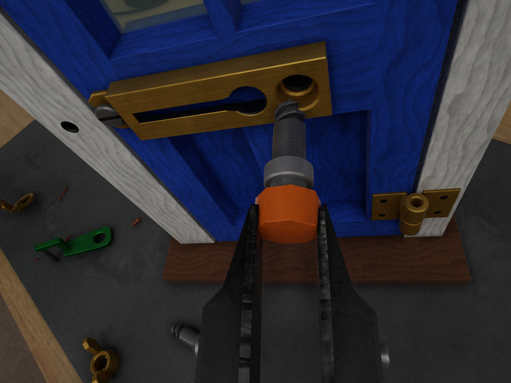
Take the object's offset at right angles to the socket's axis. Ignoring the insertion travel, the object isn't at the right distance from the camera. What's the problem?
It's too close to the camera.
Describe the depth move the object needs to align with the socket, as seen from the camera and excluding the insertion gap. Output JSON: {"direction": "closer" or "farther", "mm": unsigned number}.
{"direction": "farther", "mm": 3}
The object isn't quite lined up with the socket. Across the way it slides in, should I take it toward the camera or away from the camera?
away
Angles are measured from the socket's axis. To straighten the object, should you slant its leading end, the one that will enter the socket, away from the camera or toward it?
away
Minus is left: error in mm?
-3 mm
